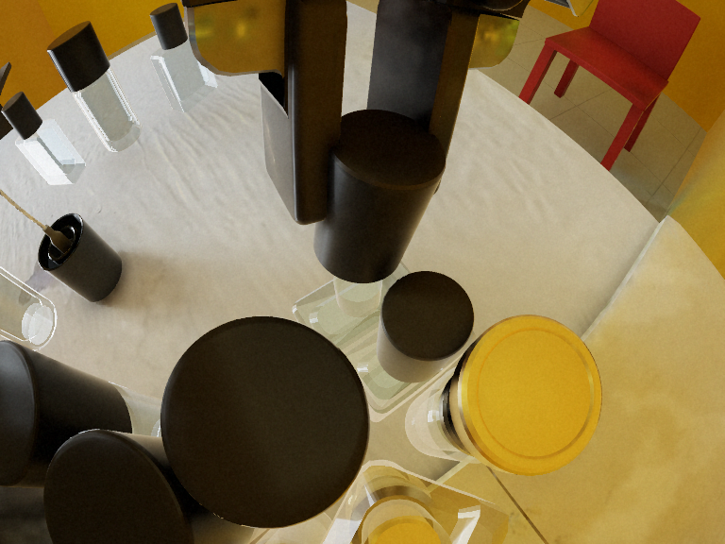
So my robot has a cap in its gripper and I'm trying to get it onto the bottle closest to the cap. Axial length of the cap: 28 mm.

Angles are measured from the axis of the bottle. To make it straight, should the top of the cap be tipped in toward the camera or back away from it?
It should be tipped 4 degrees in toward the camera.

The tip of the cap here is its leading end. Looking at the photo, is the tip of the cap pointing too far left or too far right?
It's pointing too far left.

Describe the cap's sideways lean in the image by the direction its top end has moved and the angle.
Right, 11°

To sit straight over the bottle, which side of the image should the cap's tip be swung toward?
Right
